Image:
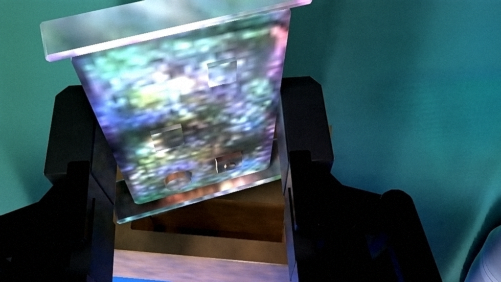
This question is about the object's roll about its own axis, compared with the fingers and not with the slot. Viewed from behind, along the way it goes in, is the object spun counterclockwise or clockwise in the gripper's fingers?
counterclockwise

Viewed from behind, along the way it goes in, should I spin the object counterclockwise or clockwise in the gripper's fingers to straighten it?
clockwise

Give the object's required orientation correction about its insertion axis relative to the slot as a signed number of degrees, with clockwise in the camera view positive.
22.6°

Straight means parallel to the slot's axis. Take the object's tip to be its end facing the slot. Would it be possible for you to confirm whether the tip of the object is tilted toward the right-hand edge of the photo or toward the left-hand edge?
It is tilted toward the left-hand edge.

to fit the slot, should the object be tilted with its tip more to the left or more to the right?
right

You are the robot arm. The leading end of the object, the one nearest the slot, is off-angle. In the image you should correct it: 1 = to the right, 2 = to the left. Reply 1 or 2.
1

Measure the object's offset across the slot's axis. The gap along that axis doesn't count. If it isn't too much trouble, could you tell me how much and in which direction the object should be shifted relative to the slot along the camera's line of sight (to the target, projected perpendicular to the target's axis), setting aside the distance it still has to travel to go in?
1.6 mm toward the camera

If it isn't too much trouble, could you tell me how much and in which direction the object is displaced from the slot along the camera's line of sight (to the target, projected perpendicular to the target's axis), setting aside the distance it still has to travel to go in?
1.6 mm away from the camera
